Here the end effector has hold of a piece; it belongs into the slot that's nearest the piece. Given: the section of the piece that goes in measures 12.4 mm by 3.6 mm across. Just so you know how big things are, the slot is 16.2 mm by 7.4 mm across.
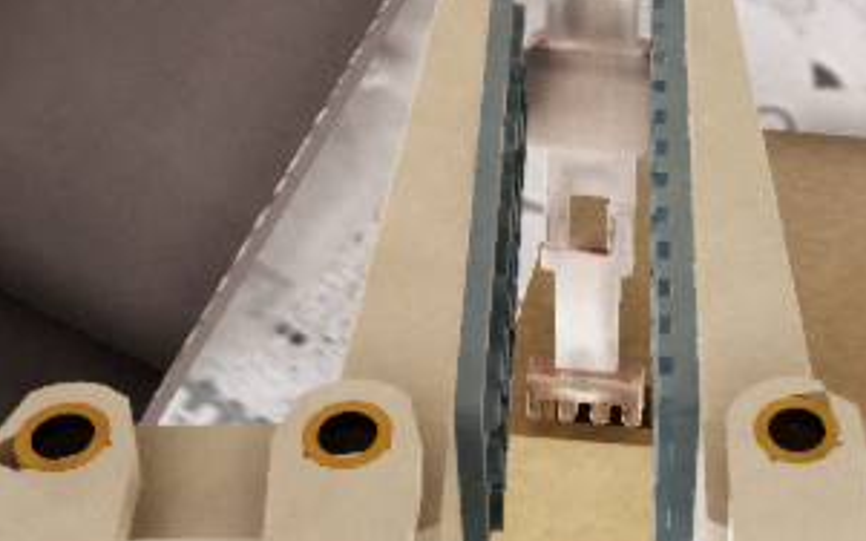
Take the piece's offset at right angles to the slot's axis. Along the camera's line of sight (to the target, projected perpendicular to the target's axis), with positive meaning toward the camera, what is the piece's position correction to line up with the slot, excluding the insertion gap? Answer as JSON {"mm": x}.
{"mm": -2.4}
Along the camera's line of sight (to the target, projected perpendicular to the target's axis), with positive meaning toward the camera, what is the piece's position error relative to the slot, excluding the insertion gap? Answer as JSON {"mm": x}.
{"mm": 2.4}
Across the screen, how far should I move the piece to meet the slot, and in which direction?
4.0 mm to the right
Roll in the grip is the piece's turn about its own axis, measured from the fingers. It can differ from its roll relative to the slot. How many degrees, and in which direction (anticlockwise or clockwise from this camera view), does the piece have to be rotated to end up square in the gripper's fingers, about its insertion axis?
7.5°, anticlockwise
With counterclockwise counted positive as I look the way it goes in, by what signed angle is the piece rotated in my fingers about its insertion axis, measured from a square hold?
-7.5°
